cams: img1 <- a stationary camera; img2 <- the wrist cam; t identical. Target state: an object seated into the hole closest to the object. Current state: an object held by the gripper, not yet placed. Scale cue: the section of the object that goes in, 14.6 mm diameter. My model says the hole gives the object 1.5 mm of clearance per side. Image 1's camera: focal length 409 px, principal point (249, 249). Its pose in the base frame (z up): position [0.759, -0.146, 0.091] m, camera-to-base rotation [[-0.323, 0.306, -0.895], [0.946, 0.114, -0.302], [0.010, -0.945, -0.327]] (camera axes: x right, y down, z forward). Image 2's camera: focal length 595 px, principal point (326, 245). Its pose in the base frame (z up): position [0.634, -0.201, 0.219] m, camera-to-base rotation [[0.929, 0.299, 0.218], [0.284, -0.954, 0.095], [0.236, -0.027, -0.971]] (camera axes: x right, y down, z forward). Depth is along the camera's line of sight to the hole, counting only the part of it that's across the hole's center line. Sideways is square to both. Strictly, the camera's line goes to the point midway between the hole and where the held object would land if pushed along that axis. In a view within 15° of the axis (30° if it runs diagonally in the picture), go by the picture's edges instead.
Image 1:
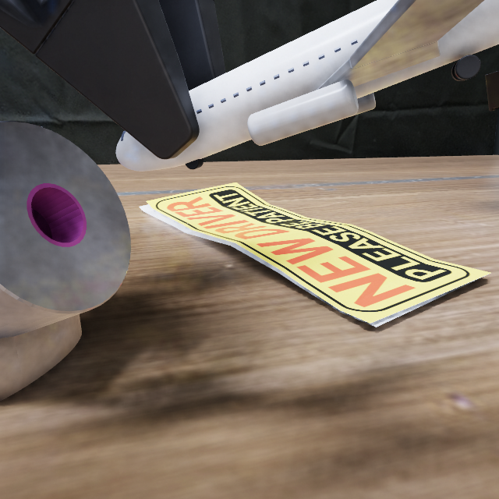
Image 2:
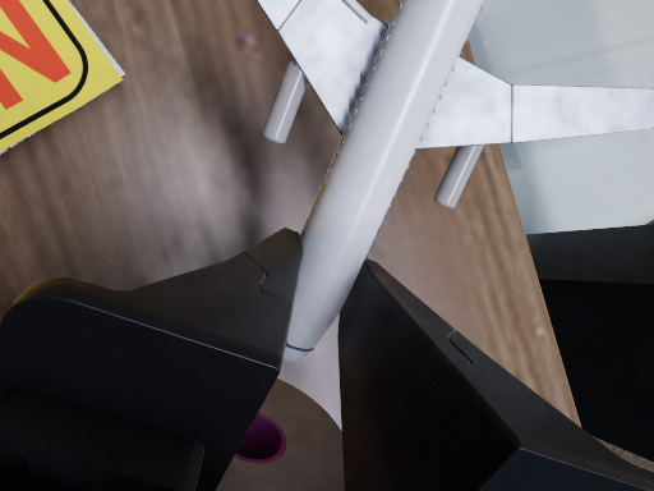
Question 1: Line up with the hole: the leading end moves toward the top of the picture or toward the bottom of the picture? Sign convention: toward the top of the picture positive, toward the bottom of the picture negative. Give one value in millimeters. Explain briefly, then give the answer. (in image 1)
Leading end at (120, 158), hole at (58, 215)
Gap along the axis ≈ 28.4 mm
Pushed straight in, it lands at (51, 196)
Its miss has a component of 20.3 px toward the top of the picture
Scale that way ≈ 3.51 px/mm
Offset = 20.3 / 3.51 = 5.8 mm
=> -5.8
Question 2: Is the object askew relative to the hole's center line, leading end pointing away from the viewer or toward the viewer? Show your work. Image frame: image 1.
If it were straight, the object would be seen about 55° from end-on
It's seen about 52° from end-on
Its back end leans 55 - 52 = 3° toward the viewer, so its leading end points away from the viewer
=> Away
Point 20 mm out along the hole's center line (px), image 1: (106, 190)
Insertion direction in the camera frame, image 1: [-0.86, 0.31, 0.41]
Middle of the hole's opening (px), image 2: (250, 434)
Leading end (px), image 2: (282, 359)
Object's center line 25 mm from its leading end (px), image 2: (322, 266)
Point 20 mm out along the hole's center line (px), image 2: (275, 374)
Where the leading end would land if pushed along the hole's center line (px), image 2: (245, 449)
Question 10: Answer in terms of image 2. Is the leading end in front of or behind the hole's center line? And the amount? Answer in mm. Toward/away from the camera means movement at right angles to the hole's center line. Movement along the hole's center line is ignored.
6.1 mm in front
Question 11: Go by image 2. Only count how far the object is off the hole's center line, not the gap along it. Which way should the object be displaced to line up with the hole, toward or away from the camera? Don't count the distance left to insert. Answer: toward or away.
away
